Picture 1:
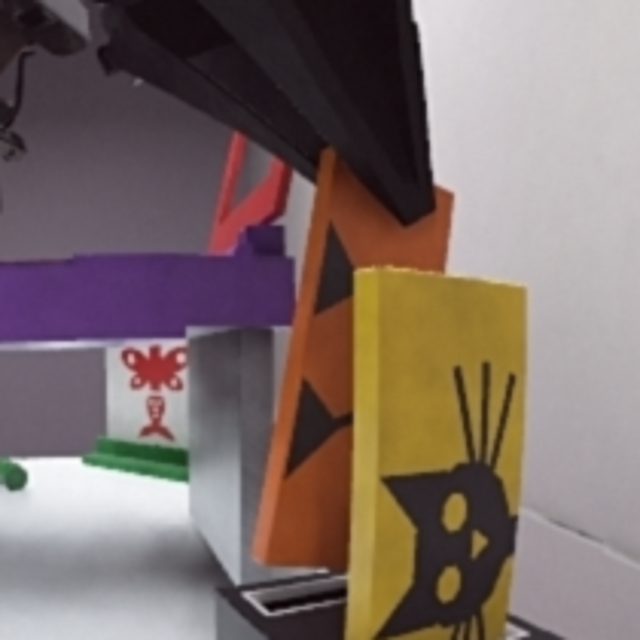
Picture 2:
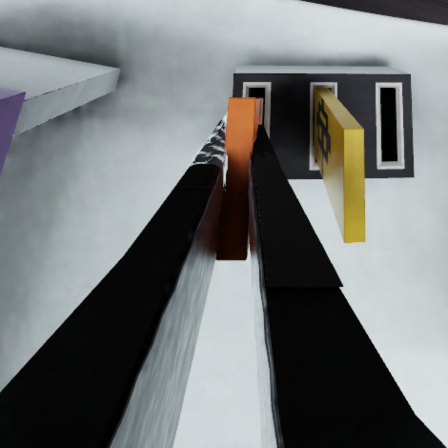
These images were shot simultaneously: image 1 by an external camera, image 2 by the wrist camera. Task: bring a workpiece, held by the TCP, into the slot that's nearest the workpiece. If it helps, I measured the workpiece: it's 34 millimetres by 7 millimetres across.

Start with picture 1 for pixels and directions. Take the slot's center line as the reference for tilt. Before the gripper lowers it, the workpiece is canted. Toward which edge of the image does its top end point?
Right
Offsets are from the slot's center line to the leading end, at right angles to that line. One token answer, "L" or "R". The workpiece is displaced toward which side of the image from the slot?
L
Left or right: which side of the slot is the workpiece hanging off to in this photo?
left
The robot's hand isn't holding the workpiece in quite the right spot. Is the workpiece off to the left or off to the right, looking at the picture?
It's off to the left.
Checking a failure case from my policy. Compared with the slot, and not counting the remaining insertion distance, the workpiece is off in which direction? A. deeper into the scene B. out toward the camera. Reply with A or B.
B
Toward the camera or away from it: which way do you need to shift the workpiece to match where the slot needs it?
Away
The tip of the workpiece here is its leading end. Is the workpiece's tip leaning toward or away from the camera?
It's leaning toward the camera.
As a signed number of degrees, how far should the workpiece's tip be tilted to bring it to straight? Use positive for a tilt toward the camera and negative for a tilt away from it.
-7°
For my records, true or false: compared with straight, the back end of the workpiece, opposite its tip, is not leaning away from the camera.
False
